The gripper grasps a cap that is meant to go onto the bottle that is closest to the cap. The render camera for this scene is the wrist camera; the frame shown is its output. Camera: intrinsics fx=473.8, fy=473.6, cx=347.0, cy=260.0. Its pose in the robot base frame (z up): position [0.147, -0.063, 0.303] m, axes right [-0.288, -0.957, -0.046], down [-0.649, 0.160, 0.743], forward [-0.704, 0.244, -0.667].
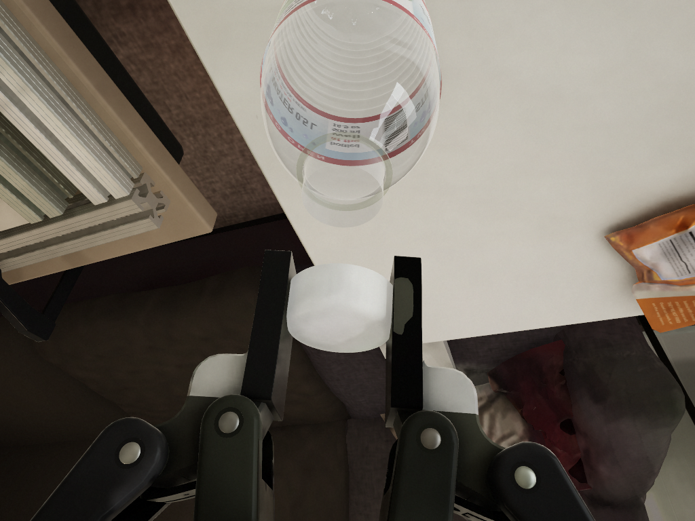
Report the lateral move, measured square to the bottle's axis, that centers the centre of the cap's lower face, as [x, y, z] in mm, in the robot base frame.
[13.8, -3.1, 0.0]
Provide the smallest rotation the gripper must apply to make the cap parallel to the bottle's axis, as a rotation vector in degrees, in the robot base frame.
[3, 7, 0]
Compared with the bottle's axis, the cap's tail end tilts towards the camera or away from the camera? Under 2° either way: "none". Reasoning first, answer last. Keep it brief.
Leading end at (342, 292)
10 mm back along its center line: (339, 326)
If it were straight, that would be at (340, 324)
The difference has a component of 2.9 px away from the camera
At about 2.24 px/mm, that's 2.9 / 2.24 = 1.3 mm
Its tail end leans asin(1.3 / 10) = 7° that way, so its leading end points towards the camera
Final answer: Away
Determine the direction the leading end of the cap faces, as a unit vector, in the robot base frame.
[0.11, -0.06, -0.99]
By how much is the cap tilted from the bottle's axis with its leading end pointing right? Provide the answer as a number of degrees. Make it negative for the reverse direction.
1
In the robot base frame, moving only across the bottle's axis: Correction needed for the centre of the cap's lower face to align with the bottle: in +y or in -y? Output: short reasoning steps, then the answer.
Move right ≈ -1.8 mm, along [-0.34, -0.94, 0.00]
Move away from the camera ≈ -14.0 mm, along [-0.94, 0.34, 0.00]
y: -1.8 × -0.94 + -14.0 × 0.34 = -3.1 mm
Final answer: -y
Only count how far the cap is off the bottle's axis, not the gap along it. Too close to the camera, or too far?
Too far.
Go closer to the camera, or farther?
Closer.
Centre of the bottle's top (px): (342, 198)
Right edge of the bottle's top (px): (383, 201)
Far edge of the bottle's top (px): (340, 227)
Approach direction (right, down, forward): [0.05, -0.74, 0.67]
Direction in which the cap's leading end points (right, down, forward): [0.07, -0.82, 0.57]
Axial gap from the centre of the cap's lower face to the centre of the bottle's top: 21.6 mm
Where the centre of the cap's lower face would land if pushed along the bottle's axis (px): (346, 234)
